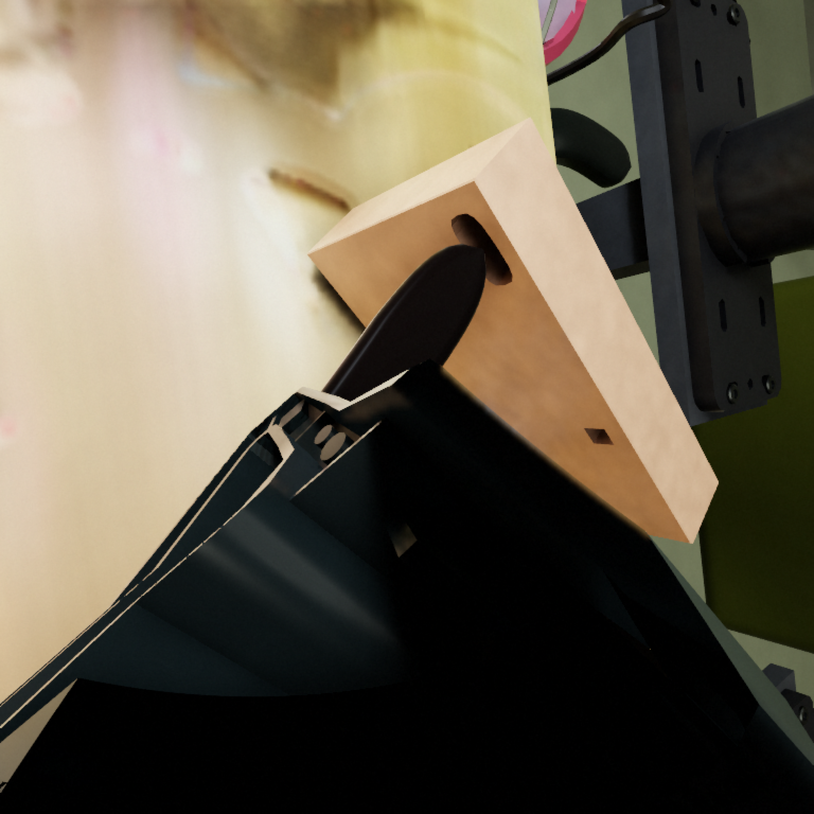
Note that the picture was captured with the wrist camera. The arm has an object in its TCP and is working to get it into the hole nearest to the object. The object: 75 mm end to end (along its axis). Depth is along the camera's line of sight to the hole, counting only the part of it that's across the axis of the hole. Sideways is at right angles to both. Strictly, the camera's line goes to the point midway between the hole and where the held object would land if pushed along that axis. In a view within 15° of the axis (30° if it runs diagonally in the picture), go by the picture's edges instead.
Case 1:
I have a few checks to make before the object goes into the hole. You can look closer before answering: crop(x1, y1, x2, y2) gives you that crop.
crop(270, 110, 590, 430)
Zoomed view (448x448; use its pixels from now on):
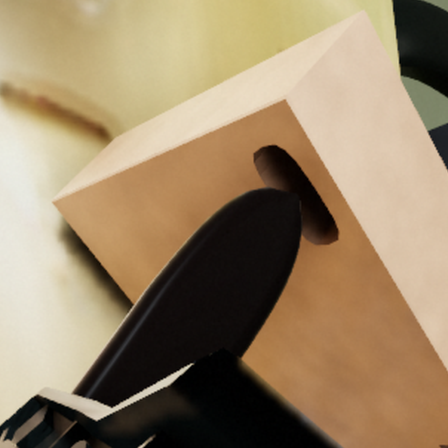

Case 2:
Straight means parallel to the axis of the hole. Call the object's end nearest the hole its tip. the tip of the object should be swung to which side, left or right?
right

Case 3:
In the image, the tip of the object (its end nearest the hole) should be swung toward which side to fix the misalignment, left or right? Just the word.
right

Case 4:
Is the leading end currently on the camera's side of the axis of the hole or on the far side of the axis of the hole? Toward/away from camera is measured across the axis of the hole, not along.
camera's side

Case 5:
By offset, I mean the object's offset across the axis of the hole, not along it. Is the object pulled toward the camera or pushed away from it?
pulled

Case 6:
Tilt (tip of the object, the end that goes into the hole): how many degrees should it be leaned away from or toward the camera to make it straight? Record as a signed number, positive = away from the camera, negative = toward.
3°

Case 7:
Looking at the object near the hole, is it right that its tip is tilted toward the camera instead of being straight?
Yes
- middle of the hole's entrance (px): (296, 197)
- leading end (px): (285, 201)
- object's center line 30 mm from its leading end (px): (167, 356)
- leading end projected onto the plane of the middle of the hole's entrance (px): (308, 173)
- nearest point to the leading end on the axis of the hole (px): (274, 224)
